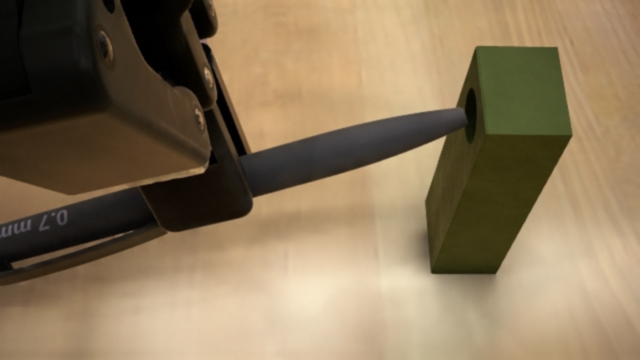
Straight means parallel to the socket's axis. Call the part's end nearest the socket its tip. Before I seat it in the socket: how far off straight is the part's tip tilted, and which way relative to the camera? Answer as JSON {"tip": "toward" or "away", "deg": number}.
{"tip": "toward", "deg": 11}
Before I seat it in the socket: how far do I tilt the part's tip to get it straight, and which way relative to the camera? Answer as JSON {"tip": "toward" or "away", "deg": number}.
{"tip": "away", "deg": 11}
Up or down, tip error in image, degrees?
Up 17°
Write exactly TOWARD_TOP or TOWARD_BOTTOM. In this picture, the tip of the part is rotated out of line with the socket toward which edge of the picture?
TOWARD_TOP
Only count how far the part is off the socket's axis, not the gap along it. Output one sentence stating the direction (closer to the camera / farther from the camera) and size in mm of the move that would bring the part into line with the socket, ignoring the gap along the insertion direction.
Move it 7.9 mm farther from the camera.
